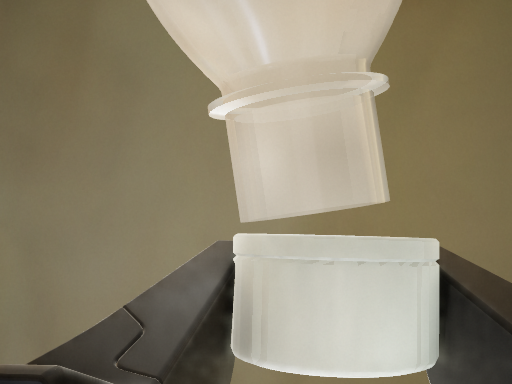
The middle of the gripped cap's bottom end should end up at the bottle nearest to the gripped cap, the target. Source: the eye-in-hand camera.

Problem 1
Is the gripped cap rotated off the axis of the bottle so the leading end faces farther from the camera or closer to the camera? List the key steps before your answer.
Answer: Leading end at (334, 236)
10 mm back along its center line: (333, 299)
If it were straight, that would be at (343, 298)
The difference has a component of 0.8 px closer to the camera
At about 1.06 px/mm, that's 0.8 / 1.06 = 0.8 mm
Its rear end leans asin(0.8 / 10) = 5° that way, so its leading end points farther from the camera
So: farther

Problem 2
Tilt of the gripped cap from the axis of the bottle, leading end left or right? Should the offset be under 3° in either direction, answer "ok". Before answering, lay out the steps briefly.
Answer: Leading end at (334, 236)
10 mm back along its center line: (333, 299)
If it were straight, that would be at (343, 298)
The difference has a component of 10.2 px left
At about 6.29 px/mm, that's 10.2 / 6.29 = 1.6 mm
Its rear end leans asin(1.6 / 10) = 9° that way, so its leading end points right
So: right

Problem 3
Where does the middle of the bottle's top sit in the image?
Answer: (314, 211)

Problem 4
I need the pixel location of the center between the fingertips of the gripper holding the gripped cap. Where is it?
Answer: (316, 270)

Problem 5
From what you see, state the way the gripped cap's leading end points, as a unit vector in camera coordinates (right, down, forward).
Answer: [0.03, -1.00, 0.08]

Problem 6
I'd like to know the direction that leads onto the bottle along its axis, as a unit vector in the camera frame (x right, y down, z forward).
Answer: [-0.14, -0.99, 0.02]

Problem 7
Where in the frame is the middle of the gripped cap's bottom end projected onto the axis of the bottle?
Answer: (318, 237)

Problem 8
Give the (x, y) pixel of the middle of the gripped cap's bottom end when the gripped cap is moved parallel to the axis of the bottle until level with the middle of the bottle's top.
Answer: (330, 209)
